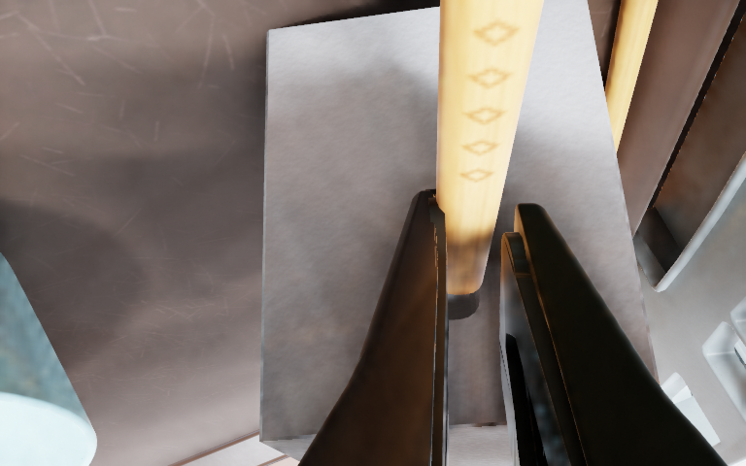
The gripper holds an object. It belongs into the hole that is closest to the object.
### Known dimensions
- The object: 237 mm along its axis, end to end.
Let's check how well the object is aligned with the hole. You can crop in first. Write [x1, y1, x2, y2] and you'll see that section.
[390, 180, 550, 340]
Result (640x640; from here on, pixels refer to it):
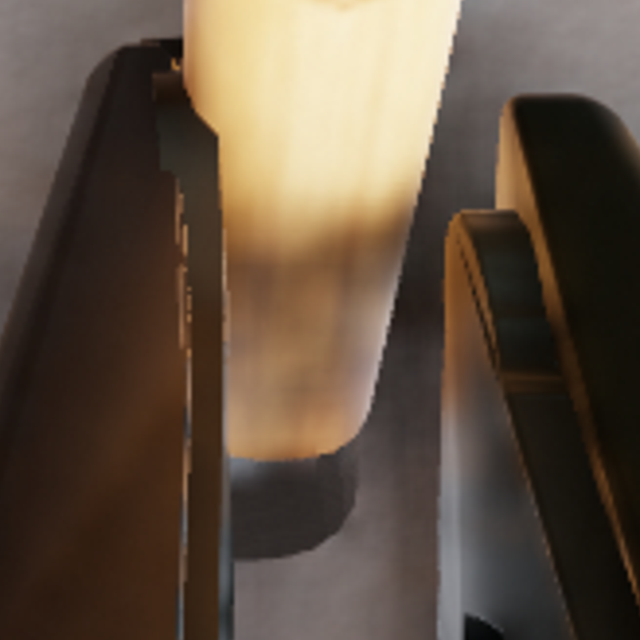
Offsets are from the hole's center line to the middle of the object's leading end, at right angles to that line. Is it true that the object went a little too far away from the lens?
Yes
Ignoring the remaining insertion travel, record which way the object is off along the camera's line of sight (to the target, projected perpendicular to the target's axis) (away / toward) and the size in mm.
Away, 1.9 mm
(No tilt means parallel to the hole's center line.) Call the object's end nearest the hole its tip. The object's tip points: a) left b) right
a
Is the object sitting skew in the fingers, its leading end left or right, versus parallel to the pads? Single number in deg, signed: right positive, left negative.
0
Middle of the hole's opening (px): [250, 457]
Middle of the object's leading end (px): [273, 381]
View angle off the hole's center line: 19°
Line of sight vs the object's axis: 20°
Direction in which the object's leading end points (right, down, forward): [0.06, 0.39, 0.92]
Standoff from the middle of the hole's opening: 2.7 mm
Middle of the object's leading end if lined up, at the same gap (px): [245, 434]
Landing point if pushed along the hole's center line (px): [277, 405]
